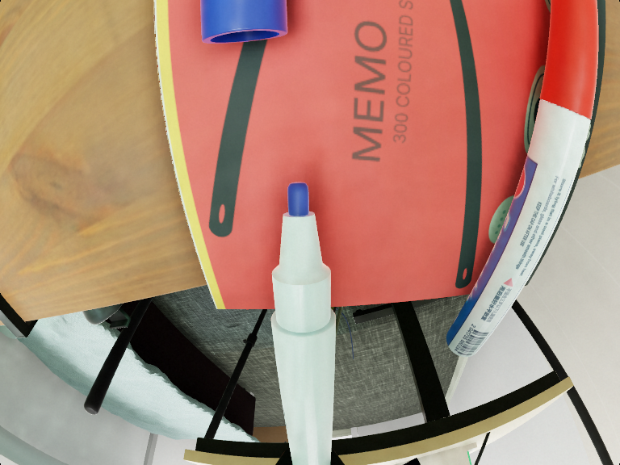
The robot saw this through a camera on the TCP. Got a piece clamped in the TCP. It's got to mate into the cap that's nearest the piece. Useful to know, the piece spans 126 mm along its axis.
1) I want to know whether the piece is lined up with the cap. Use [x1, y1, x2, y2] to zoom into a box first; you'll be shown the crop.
[70, 0, 430, 360]
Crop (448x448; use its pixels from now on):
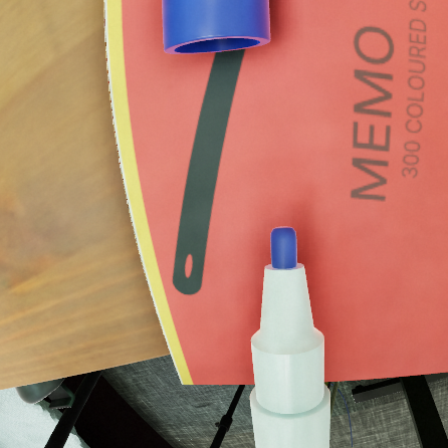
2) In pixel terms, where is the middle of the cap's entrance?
x=217, y=45
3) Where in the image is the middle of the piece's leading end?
x=283, y=227
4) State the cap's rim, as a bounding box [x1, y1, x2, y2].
[173, 38, 259, 52]
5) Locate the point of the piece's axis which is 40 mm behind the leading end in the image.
x=292, y=438
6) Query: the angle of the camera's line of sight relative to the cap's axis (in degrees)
81.3°
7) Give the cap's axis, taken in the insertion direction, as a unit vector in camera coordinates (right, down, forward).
[-0.02, -0.83, -0.56]
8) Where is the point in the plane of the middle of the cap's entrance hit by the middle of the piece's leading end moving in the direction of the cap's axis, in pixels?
x=276, y=36
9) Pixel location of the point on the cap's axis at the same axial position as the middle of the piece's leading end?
x=231, y=219
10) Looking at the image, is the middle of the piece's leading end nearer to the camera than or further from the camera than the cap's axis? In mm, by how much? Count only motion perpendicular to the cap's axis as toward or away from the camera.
Nearer, 5.1 mm
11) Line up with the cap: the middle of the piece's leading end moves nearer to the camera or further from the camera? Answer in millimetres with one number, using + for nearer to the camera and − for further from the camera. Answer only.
-5.1
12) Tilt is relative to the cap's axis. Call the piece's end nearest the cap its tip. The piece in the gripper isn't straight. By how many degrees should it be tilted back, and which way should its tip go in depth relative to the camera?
18.0°, tip toward the camera
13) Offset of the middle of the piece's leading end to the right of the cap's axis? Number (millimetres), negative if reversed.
8.0
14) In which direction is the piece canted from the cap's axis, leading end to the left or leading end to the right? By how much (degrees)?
Right, 2.0°
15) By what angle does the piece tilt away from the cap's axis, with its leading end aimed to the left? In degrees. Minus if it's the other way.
-2.0
